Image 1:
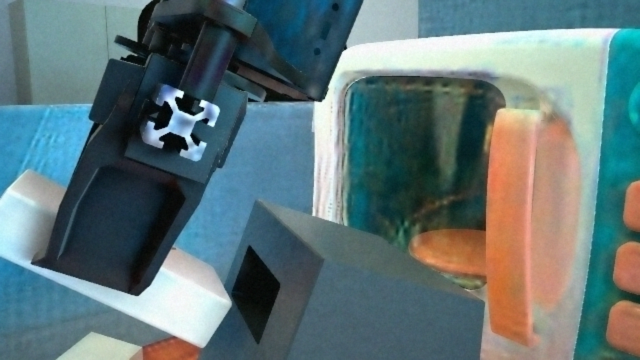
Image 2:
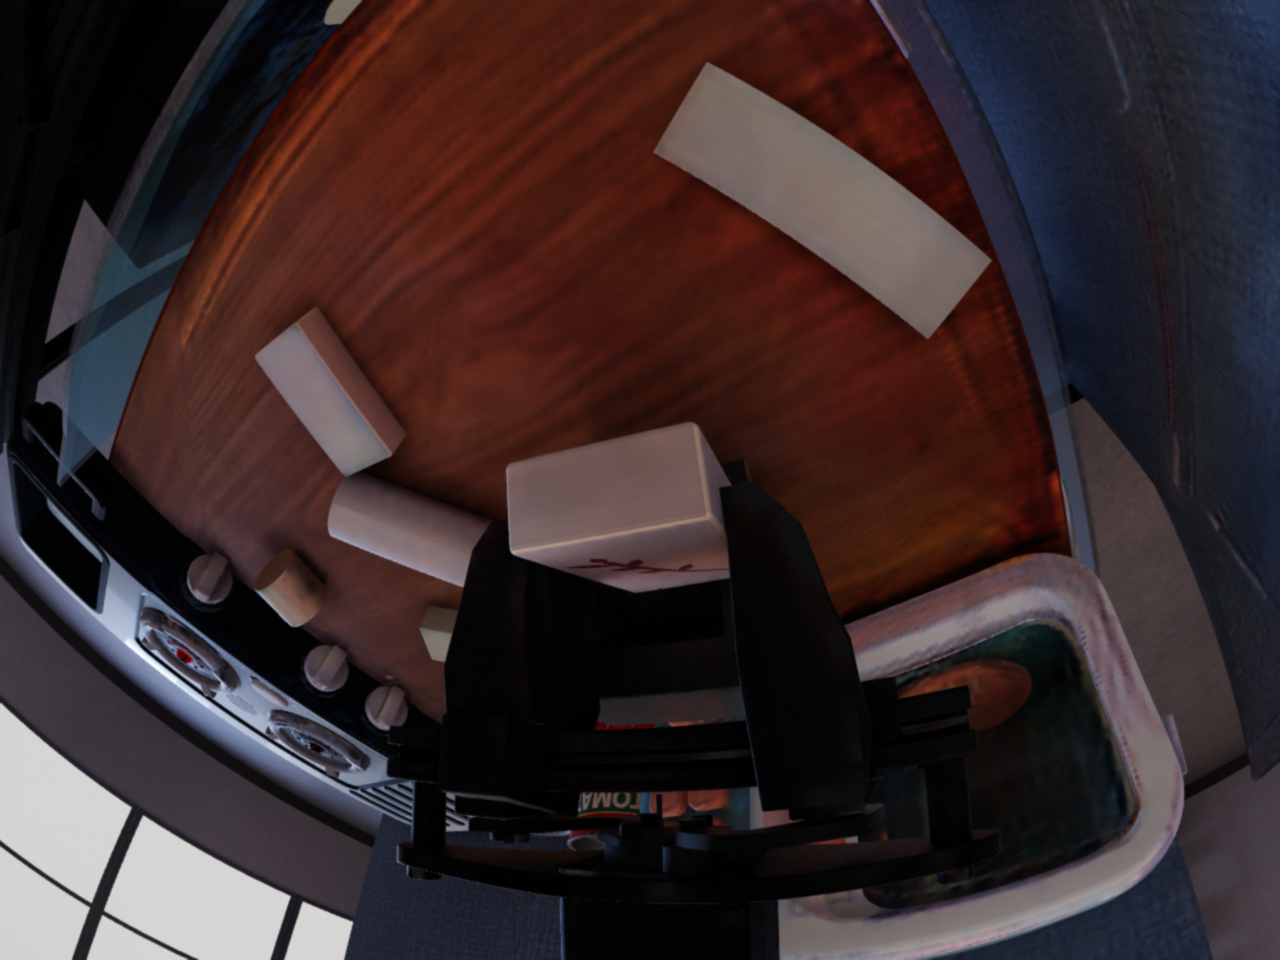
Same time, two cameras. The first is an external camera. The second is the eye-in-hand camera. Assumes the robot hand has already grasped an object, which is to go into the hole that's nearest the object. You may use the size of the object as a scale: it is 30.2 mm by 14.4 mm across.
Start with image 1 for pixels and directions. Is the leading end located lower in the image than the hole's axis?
Yes
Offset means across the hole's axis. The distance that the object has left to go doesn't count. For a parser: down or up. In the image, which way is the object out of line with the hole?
down
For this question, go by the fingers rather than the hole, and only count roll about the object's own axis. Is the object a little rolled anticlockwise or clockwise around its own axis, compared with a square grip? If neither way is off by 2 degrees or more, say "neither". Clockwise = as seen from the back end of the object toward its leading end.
neither
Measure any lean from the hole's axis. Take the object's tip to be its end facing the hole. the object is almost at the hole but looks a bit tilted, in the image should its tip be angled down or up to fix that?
its tip should be angled up.
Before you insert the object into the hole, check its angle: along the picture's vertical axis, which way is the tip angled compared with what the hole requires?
Down
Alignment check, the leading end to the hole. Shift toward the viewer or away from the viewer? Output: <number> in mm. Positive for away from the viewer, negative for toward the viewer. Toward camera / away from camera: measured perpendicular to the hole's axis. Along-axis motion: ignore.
-13.7
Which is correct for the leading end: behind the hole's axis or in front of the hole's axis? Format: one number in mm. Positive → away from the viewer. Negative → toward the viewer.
13.7
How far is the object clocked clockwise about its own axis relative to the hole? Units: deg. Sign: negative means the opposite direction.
-1
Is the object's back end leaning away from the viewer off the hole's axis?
No
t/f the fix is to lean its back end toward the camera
false
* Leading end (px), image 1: [210, 304]
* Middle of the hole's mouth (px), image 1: [253, 289]
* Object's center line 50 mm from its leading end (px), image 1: [42, 221]
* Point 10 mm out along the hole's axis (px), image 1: [219, 282]
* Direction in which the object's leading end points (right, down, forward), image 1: [0.76, 0.52, 0.40]
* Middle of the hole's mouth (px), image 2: [657, 611]
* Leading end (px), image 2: [690, 554]
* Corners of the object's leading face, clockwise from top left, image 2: [627, 536], [748, 513], [758, 573], [633, 593]
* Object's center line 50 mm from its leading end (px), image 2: [621, 505]
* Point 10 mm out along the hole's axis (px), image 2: [644, 598]
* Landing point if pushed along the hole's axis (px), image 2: [697, 564]
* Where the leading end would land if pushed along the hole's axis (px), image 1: [231, 309]
